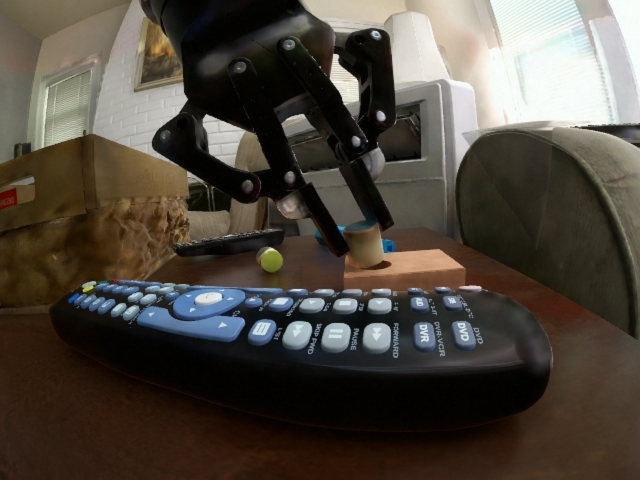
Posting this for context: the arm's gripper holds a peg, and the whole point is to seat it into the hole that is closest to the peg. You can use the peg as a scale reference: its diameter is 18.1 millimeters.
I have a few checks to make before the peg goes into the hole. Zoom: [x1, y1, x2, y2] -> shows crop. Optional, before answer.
[310, 190, 410, 290]
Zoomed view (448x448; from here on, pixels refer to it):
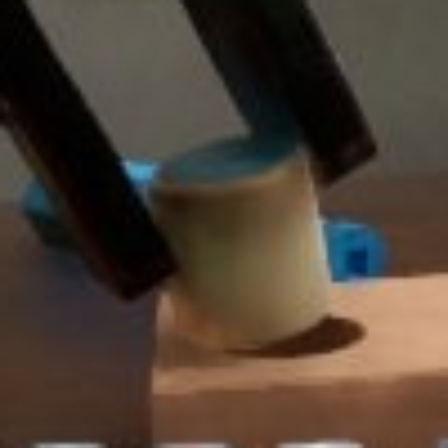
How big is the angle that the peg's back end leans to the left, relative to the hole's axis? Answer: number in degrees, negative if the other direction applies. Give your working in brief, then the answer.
Bottom at (256, 316)
10 mm back along its center line: (239, 235)
If it were straight, that would be at (252, 230)
The difference has a component of 12.5 px to the left
At about 8.91 px/mm, that's 12.5 / 8.91 = 1.4 mm
Its back end leans asin(1.4 / 10) = 8° that way, so its bottom points to the right
Final answer: +8
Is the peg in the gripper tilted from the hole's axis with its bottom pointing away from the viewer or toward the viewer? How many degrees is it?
Away, 9°
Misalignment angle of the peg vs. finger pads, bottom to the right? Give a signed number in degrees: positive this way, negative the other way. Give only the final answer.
-14
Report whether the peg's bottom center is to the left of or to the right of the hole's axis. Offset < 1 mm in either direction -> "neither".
Left
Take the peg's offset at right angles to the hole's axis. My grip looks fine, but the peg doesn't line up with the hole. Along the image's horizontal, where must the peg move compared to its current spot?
To the right of it.
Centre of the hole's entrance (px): (284, 334)
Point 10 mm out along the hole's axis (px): (280, 249)
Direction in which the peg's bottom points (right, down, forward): [0.25, 0.92, 0.29]
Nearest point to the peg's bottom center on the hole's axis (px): (283, 312)
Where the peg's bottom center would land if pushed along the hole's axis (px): (257, 338)
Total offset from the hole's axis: 3.3 mm
